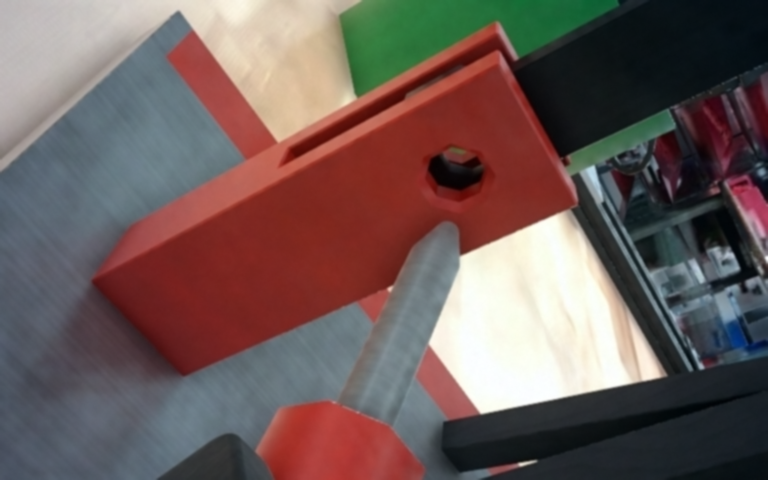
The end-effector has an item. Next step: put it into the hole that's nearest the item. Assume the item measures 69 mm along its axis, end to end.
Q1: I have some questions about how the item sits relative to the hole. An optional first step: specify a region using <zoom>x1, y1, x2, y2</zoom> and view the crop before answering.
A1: <zoom>280, 130, 600, 450</zoom>
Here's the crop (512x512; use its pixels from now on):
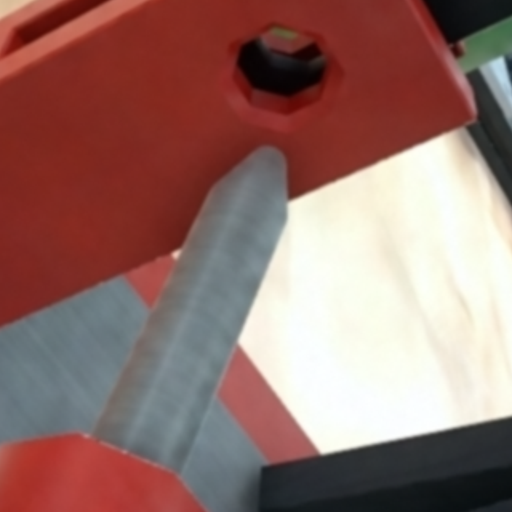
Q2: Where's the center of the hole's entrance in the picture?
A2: (280, 78)
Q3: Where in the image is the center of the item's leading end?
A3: (270, 157)
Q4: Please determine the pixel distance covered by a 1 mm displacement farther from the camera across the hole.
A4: 10.9
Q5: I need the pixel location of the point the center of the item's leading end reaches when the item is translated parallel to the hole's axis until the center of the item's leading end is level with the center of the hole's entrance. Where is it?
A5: (275, 102)
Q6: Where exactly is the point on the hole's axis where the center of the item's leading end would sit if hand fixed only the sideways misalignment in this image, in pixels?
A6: (276, 132)
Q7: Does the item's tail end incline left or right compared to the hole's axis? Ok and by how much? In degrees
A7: 13° left
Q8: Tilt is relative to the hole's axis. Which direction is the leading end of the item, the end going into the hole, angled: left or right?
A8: right
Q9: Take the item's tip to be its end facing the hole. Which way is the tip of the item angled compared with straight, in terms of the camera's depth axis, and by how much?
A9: Toward the camera, 8°
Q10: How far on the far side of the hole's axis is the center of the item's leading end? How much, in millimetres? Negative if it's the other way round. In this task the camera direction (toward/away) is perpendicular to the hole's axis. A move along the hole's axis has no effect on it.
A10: 2.3
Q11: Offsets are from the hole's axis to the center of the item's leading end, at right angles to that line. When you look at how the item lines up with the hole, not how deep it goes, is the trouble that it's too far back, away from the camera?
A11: Yes
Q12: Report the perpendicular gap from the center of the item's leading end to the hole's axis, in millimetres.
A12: 2.3
